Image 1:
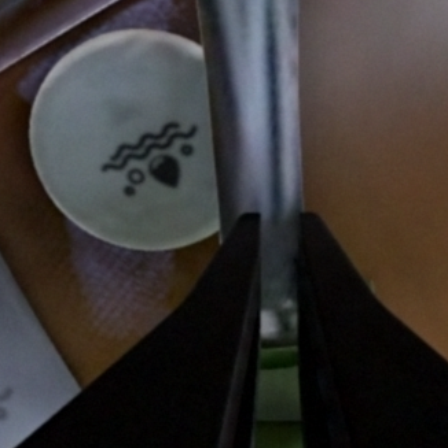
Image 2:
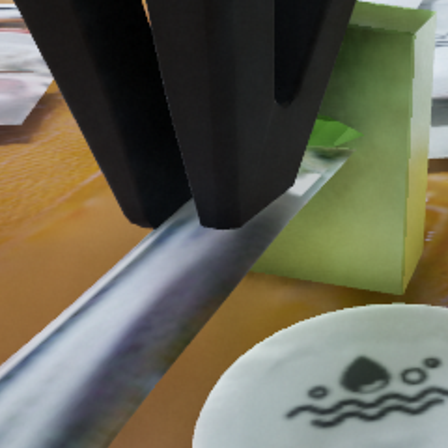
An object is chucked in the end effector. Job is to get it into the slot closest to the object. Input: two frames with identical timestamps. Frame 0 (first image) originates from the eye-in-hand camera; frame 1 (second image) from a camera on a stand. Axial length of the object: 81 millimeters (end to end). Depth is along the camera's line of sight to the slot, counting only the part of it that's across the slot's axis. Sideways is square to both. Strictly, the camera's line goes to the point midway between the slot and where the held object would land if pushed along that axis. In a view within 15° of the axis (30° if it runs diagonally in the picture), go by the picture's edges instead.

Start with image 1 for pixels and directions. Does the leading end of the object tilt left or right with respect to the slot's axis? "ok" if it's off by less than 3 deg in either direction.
ok
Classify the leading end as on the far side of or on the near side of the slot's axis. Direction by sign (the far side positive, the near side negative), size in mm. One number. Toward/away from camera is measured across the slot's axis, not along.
2
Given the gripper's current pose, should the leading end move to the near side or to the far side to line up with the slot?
Near side
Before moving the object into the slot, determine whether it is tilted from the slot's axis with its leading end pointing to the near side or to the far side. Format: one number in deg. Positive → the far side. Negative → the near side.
0
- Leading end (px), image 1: (271, 352)
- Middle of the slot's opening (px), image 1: (269, 360)
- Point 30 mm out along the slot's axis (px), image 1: (260, 214)
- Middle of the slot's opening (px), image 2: (301, 129)
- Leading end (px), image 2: (300, 143)
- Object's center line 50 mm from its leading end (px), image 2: (94, 355)
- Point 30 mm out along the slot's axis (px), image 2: (201, 225)
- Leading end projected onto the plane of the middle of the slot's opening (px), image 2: (300, 143)
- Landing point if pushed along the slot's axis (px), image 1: (271, 352)
